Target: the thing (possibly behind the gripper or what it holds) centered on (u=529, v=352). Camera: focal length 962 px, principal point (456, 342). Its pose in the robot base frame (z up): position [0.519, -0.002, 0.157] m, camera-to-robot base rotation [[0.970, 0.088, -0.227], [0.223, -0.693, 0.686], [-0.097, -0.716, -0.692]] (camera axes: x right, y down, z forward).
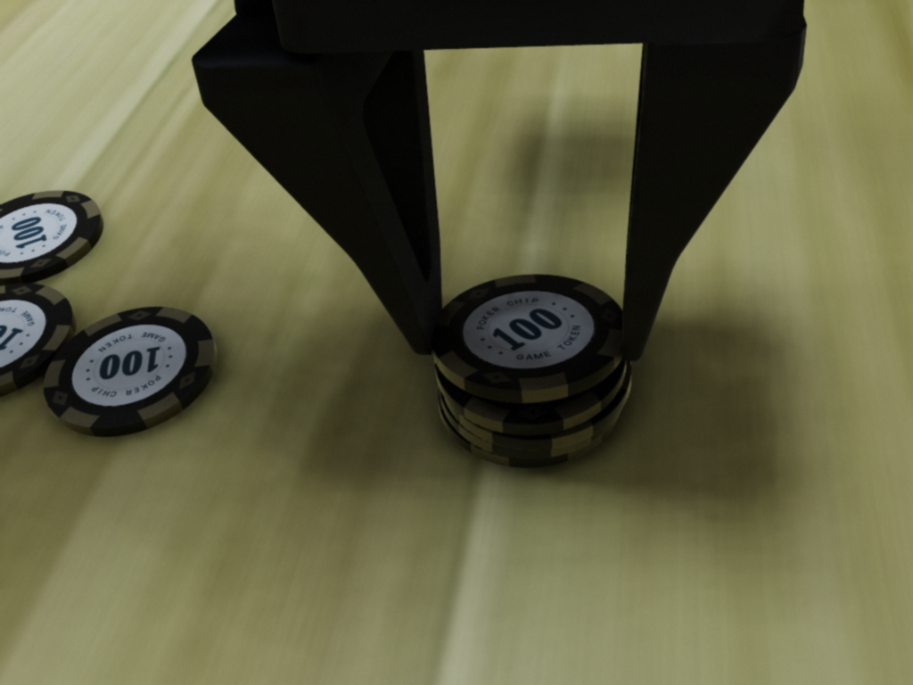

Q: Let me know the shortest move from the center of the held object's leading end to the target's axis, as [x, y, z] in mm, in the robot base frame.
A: [-0.1, 0.2, 0.0]
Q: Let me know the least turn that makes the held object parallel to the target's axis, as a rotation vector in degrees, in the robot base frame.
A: [7, 2, 0]
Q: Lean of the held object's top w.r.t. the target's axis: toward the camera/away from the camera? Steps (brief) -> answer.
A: If it were straight, the held object would be seen about 46° from end-on
It's seen about 53° from end-on
Its top leans 53 - 46 = 7° away from the camera, so its lower end points toward the camera
=> Away
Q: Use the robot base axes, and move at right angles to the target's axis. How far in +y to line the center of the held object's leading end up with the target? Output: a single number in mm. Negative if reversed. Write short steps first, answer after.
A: Move right ≈ 0.0 mm, along [0.98, 0.21, 0.00]
Move away from the camera ≈ 0.2 mm, along [-0.21, 0.98, 0.00]
y: 0.0 × 0.21 + 0.2 × 0.98 = 0.2 mm
=> 0.2
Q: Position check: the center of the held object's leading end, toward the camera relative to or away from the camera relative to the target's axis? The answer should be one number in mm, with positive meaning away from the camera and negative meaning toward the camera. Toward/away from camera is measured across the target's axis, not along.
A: -0.2
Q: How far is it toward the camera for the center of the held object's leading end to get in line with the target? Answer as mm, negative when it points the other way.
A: -0.2
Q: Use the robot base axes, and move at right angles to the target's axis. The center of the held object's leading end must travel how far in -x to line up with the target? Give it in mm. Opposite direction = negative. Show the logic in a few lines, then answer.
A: Move right ≈ 0.0 mm, along [0.98, 0.21, 0.00]
Move away from the camera ≈ 0.2 mm, along [-0.21, 0.98, 0.00]
x: 0.0 × 0.98 + 0.2 × -0.21 = 0.0 mm
=> 0.0
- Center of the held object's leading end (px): (528, 340)
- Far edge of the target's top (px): (525, 288)
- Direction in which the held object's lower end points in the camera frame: [0.10, 0.80, 0.60]
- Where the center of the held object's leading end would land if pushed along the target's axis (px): (529, 352)
